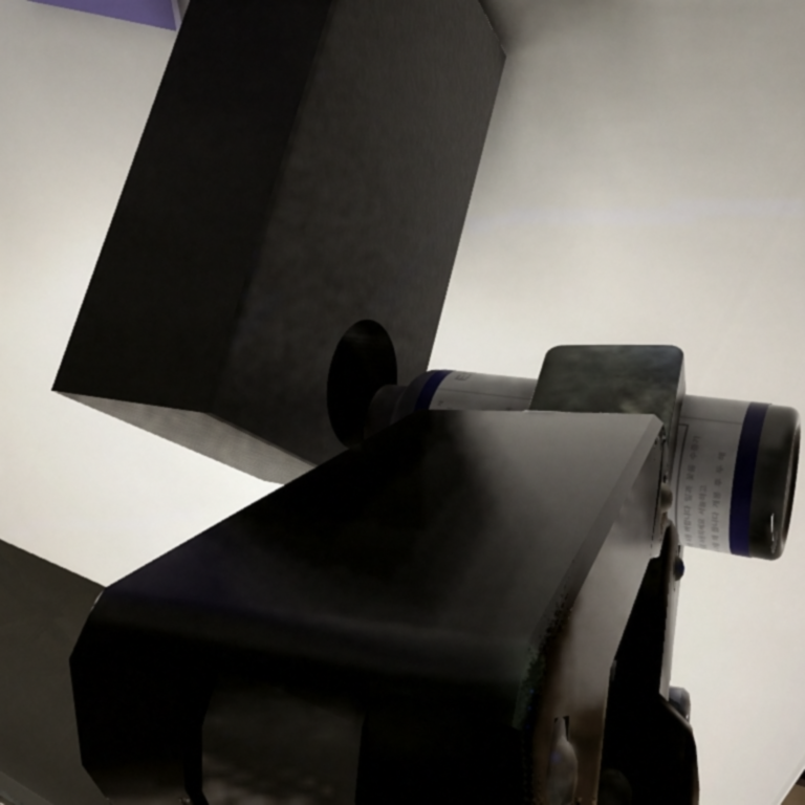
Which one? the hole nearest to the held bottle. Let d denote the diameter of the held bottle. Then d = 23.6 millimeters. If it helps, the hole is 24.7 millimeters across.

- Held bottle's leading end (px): (385, 426)
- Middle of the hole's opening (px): (364, 385)
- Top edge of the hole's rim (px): (372, 320)
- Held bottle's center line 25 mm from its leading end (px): (510, 444)
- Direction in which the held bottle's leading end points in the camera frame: [-0.88, -0.11, 0.47]
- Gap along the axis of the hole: 4.8 mm
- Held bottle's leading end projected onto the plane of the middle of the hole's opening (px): (364, 423)
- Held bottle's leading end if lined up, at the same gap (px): (386, 387)

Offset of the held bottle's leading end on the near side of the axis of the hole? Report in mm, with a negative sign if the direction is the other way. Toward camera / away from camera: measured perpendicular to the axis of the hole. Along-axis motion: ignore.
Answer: -1.6

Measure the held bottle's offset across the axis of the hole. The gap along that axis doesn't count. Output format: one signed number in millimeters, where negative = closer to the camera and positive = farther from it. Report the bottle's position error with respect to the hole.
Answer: 1.6

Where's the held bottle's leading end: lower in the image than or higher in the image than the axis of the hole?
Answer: Lower

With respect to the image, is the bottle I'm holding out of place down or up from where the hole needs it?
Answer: down

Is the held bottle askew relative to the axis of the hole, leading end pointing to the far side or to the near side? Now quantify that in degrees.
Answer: 1 degree to the near side
